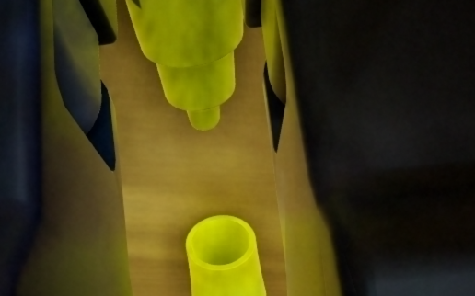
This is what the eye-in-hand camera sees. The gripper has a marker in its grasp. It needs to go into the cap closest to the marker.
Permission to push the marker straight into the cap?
Yes. It's lined up and straight, so slide it straight in.
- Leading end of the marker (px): (206, 129)
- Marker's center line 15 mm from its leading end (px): (195, 59)
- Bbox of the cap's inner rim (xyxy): [191, 219, 249, 264]
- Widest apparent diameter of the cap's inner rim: 58 px
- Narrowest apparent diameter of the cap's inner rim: 45 px
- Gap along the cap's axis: 35 mm
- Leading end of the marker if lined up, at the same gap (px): (201, 122)
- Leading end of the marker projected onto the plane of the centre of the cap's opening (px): (224, 247)
